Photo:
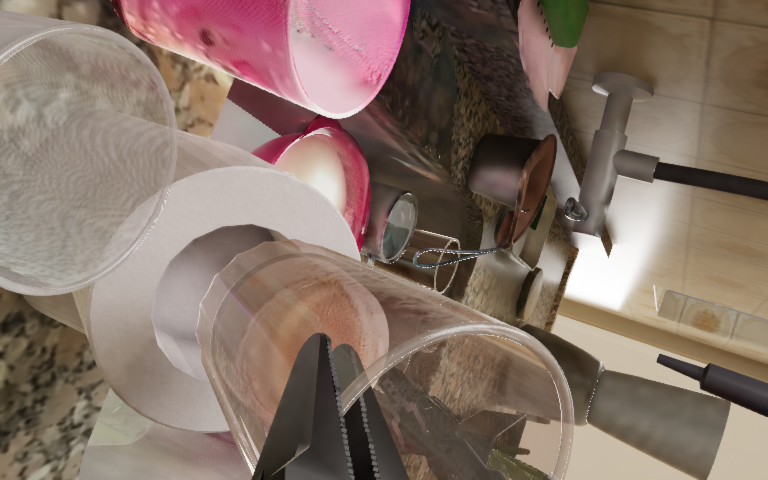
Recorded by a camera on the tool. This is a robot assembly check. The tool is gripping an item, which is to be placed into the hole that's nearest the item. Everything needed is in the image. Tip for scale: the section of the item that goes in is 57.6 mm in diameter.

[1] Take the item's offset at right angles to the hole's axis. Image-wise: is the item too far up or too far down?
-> Too far up

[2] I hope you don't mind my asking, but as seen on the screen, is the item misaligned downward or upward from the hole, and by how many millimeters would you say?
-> Upward, 10.3 mm
